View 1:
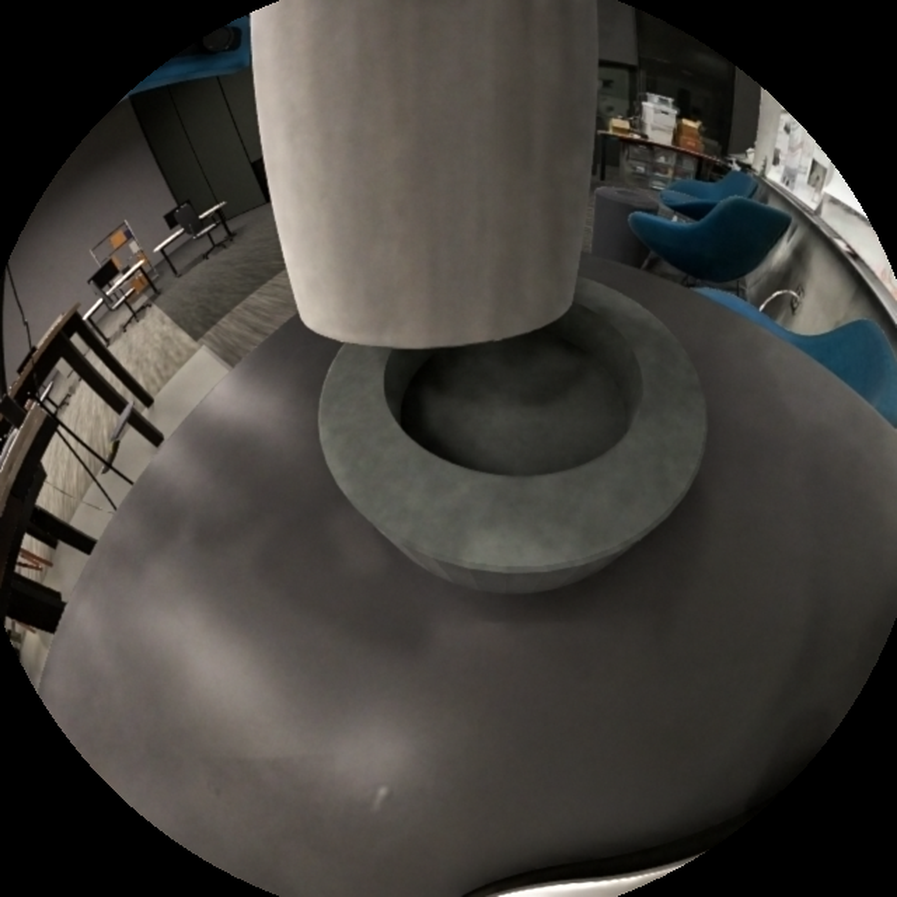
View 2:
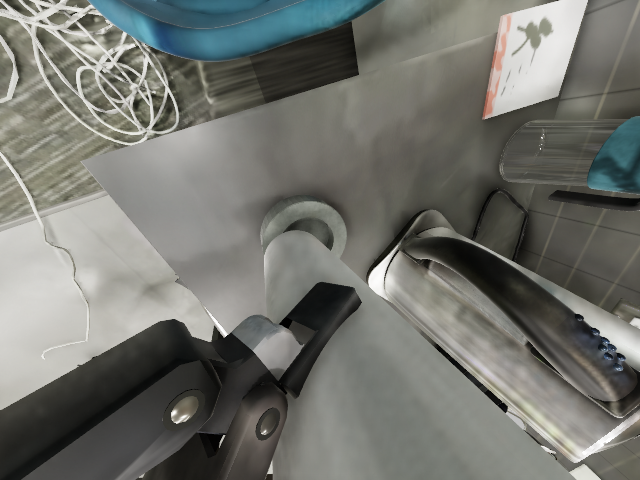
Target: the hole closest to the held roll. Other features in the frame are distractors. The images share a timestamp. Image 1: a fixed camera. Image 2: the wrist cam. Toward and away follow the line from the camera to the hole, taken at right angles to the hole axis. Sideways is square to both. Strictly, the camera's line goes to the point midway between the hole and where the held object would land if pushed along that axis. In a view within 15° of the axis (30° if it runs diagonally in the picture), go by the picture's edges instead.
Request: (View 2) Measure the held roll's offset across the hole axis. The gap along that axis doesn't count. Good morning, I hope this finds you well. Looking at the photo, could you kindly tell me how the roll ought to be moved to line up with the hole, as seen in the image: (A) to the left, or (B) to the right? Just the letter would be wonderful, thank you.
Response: B
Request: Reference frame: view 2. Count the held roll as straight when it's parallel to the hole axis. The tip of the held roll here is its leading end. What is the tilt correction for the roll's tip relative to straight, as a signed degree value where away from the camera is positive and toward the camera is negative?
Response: -10.6°
